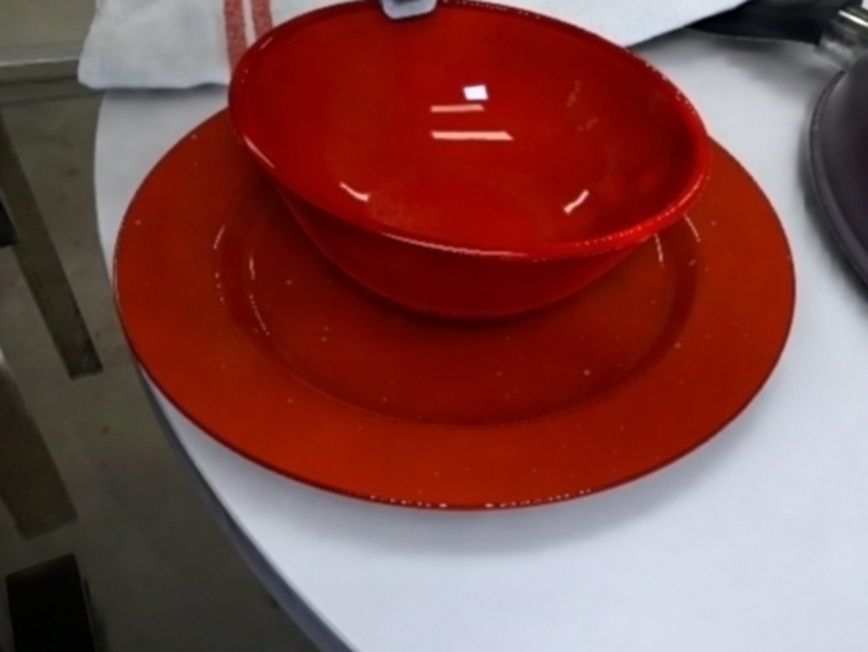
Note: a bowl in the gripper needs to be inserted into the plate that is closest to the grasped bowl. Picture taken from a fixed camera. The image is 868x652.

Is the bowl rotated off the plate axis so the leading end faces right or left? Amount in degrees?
Left, 5°
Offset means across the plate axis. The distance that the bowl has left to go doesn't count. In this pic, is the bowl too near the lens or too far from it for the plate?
Too near
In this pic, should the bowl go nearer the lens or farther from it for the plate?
Farther
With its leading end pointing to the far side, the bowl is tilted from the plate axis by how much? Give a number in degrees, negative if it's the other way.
-3
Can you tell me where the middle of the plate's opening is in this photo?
[460, 223]
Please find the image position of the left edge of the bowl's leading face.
[325, 214]
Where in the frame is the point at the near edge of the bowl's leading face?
[452, 319]
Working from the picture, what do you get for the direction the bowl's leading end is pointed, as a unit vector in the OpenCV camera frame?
[-0.16, 0.75, 0.65]
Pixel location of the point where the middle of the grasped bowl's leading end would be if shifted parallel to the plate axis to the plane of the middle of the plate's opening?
[456, 240]
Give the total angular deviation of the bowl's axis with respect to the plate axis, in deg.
6°
